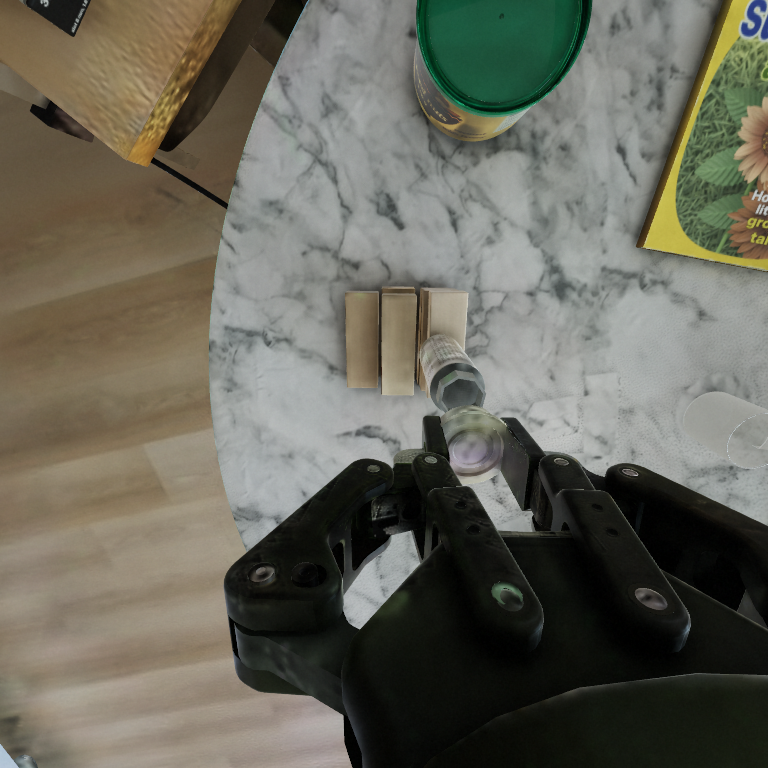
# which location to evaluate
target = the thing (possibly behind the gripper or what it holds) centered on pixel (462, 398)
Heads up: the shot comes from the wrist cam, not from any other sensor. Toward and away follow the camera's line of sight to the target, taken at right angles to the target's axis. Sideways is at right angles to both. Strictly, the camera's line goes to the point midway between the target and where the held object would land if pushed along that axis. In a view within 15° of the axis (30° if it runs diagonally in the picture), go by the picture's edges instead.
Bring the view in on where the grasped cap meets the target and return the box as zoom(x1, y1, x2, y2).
zoom(370, 350, 520, 500)
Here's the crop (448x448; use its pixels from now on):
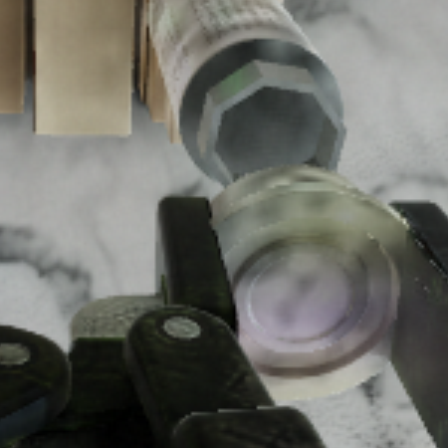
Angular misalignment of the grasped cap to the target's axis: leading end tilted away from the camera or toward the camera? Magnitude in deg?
toward, 7 degrees
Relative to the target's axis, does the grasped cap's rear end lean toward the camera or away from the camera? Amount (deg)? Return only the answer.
away, 7 degrees
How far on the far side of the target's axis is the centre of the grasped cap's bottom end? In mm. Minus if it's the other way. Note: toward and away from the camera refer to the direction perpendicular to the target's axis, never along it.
+5.6
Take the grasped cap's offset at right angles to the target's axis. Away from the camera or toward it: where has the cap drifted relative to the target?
Away from it
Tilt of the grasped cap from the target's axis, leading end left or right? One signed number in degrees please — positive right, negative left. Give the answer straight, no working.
+4
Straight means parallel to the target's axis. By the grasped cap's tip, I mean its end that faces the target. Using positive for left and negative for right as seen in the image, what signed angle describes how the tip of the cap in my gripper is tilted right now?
-4°
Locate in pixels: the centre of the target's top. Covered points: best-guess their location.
[275, 144]
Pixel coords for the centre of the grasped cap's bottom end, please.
[285, 248]
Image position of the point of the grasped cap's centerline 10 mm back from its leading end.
[297, 288]
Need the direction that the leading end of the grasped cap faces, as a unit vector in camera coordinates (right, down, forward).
[0.01, -0.45, 0.89]
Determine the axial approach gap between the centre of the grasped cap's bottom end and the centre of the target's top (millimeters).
23.5 mm
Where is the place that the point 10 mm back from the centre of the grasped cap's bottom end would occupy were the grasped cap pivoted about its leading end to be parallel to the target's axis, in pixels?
[298, 280]
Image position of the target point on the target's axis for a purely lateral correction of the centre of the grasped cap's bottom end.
[304, 202]
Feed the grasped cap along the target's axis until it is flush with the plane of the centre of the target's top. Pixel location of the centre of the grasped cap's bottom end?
[258, 186]
